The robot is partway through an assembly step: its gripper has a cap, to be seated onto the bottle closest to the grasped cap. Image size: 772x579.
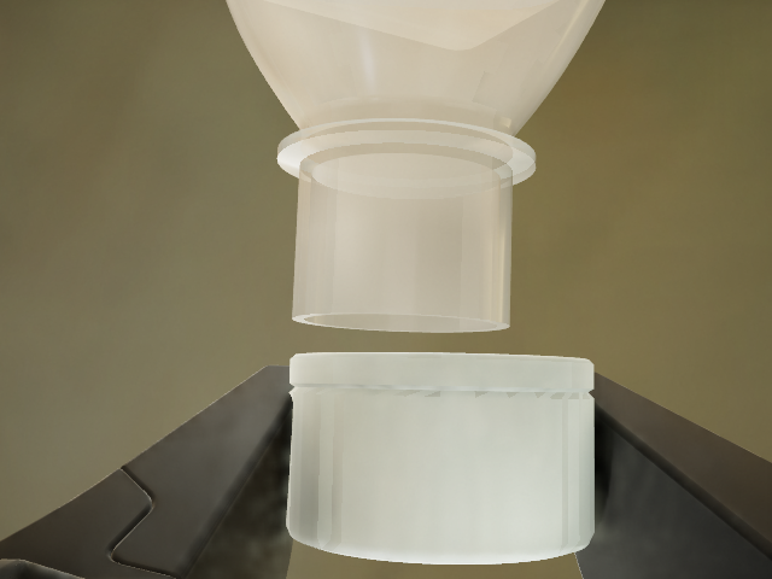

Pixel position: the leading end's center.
x=440, y=357

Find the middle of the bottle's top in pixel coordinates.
x=400, y=324

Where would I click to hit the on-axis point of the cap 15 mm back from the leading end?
x=438, y=498

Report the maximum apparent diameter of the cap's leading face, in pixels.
303 px

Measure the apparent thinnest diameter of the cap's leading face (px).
9 px

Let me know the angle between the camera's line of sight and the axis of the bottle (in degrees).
85°

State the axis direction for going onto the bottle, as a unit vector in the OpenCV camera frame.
[0.04, -0.99, 0.12]

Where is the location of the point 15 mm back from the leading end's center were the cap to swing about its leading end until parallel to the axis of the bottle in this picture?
x=435, y=499

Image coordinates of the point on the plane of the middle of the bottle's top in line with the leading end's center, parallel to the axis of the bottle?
x=441, y=321

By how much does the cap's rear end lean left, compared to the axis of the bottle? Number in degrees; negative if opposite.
-1

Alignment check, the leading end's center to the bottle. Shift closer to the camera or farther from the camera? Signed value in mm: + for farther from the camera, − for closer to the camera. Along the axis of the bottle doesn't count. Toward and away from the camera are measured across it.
5

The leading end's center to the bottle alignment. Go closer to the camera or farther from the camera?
farther

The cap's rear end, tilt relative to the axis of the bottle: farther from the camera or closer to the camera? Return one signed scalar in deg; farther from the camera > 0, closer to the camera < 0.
1

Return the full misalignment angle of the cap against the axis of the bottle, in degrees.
2°
